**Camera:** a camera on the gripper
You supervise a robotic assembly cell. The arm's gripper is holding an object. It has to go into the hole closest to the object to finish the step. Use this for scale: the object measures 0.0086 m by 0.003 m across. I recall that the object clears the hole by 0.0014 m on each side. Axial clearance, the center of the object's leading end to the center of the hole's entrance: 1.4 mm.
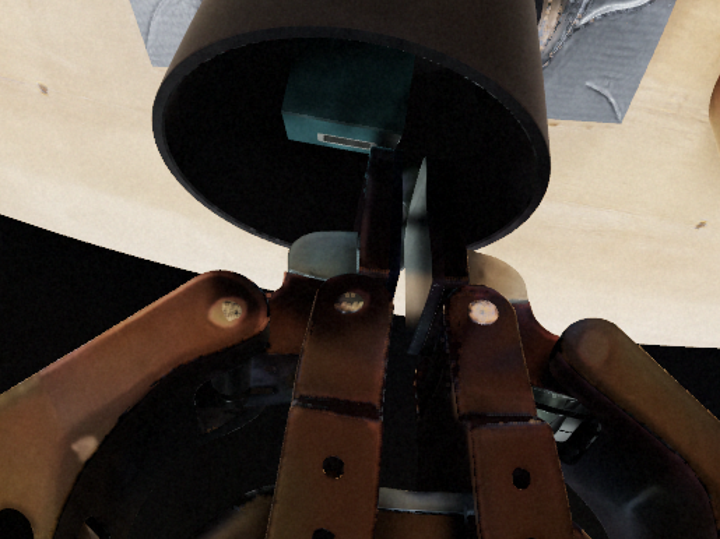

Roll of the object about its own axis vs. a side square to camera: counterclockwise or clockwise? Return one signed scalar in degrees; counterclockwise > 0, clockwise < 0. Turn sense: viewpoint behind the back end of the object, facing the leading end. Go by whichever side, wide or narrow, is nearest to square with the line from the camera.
-19
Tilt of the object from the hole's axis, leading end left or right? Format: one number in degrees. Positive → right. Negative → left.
-1
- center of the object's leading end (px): [403, 158]
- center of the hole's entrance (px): [346, 142]
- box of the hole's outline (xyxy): [323, 134, 371, 149]
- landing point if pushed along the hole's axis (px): [404, 152]
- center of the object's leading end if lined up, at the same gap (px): [345, 147]
